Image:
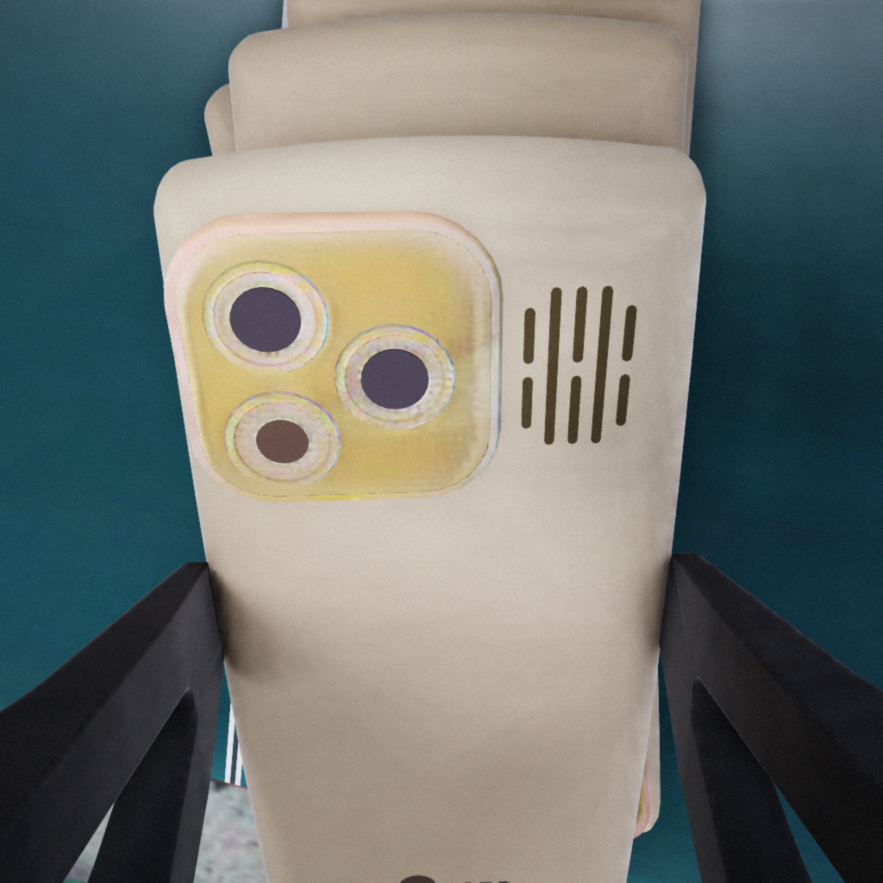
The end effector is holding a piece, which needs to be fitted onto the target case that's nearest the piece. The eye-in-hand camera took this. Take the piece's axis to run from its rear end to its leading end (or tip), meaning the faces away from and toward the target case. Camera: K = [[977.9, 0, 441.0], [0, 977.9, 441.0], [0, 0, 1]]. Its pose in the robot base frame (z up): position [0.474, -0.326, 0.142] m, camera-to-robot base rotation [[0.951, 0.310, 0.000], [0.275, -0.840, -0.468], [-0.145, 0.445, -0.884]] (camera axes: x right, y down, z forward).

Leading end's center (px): [442, 662]
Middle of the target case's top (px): [456, 551]
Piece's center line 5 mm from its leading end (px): [442, 692]
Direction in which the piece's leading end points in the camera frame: [-0.02, -0.55, 0.84]
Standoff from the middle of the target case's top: 14.3 mm
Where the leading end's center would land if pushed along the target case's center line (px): [456, 598]
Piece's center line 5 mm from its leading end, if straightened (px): [436, 688]
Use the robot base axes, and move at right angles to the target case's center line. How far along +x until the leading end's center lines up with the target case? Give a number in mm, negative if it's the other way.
-2.3
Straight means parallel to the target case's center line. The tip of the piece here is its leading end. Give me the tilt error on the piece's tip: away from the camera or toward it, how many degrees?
Toward the camera, 5°
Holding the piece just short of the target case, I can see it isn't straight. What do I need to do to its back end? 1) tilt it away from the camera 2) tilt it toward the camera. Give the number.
2
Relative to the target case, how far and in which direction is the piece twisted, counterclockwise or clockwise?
It's twisted 2° clockwise.
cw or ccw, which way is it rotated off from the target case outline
cw
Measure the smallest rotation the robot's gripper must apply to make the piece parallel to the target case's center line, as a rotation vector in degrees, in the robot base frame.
[-4, -11, 0]
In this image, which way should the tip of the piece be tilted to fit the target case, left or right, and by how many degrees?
Right, 11 degrees
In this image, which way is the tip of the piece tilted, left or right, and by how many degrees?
Left, 11 degrees
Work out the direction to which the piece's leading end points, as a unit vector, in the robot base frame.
[-0.19, 0.06, -0.98]
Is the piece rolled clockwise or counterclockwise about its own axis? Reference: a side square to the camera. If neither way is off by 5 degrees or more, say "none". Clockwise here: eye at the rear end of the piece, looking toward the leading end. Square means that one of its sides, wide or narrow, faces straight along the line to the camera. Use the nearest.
none
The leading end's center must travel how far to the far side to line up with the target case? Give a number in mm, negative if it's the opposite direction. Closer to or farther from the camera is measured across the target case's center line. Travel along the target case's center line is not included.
-7.8
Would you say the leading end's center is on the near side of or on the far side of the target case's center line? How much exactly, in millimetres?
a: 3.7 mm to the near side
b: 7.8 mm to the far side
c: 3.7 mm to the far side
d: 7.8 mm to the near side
b
